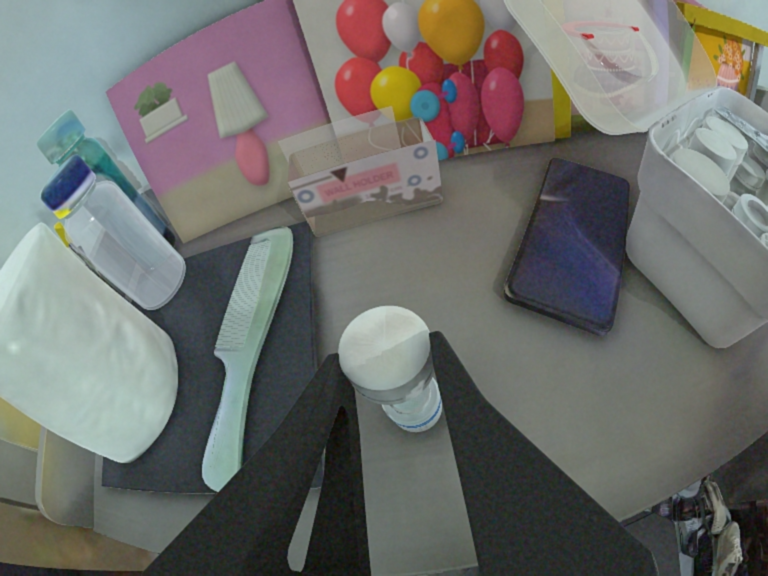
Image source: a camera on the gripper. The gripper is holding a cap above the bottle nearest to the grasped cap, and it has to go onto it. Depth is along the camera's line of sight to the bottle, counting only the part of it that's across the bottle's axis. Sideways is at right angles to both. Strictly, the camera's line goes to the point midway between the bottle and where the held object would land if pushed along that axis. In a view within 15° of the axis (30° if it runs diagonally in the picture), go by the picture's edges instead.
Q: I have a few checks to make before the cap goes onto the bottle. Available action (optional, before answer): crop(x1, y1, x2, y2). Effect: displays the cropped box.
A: crop(280, 300, 470, 490)
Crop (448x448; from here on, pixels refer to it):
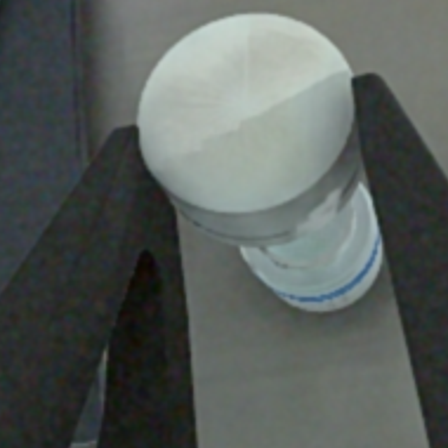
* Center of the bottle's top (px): (299, 214)
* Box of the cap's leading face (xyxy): [162, 55, 368, 247]
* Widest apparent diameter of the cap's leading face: 210 px
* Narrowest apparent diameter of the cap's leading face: 187 px
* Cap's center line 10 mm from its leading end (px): (246, 113)
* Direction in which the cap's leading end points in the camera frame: [0.22, 0.58, 0.79]
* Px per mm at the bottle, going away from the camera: 4.8
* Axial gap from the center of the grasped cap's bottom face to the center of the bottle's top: 55.0 mm
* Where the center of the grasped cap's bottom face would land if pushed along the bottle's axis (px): (316, 239)

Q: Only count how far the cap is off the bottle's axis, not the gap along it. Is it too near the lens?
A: Yes

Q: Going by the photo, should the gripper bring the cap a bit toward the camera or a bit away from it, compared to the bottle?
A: A bit away from the camera, 6.2 mm.

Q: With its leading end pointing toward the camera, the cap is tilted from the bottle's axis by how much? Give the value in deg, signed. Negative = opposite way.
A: +3.8

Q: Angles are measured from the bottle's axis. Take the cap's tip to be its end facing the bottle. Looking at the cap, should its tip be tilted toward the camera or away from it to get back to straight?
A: away
